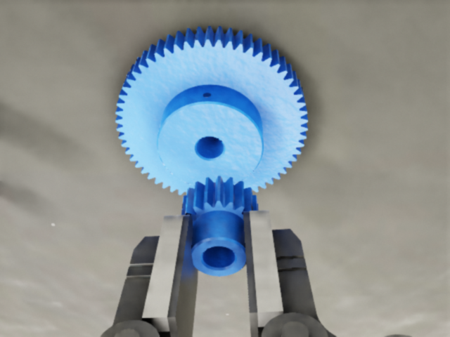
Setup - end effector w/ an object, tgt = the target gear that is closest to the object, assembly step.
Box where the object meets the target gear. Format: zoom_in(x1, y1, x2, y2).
zoom_in(100, 20, 380, 300)
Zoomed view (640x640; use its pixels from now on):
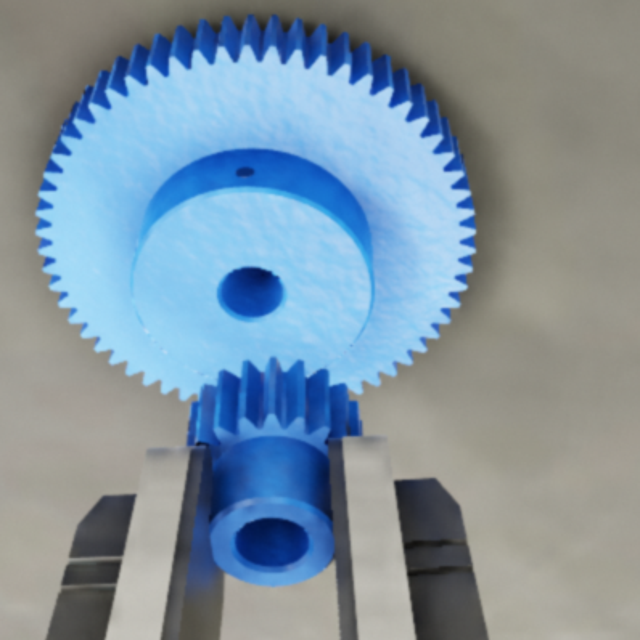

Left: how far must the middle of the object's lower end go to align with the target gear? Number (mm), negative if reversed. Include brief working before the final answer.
Leading end at (275, 423), target gear at (251, 294)
Gap along the axis ≈ 16.9 mm
Pushed straight on, it lands at (279, 339)
Its miss has a component of 30.1 px right
Scale that way ≈ 7.37 px/mm
Offset = 30.1 / 7.37 = 4.1 mm
Answer: +4.1

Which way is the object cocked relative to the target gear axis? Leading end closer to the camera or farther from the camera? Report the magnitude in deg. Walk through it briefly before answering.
If it were straight, the object would be seen about 43° from end-on
It's seen about 43° from end-on
Its back end leans 43 - 43 = 0°
Answer: 0°

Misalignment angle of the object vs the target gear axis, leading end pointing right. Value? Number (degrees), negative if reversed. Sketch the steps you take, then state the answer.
Leading end at (275, 423)
20 mm back along its center line: (272, 544)
If it were straight, that would be at (269, 543)
The difference has a component of 2.6 px right
At about 8.9 px/mm, that's 2.6 / 8.9 = 0.3 mm
Its back end leans asin(0.3 / 20) = 1° that way, so its leading end points left
Answer: -1

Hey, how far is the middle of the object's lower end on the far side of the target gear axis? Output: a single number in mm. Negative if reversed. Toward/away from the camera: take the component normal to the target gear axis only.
+7.4

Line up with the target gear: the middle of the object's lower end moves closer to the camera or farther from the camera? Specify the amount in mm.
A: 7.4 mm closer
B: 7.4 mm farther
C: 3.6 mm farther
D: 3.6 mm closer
A

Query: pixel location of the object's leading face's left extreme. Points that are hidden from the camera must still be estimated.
(188, 418)

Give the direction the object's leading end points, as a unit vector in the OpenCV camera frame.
[0.01, -0.63, 0.78]

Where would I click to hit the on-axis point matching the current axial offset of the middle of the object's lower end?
(245, 376)

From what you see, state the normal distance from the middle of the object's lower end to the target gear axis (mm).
8.4 mm

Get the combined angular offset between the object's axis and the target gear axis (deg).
1°
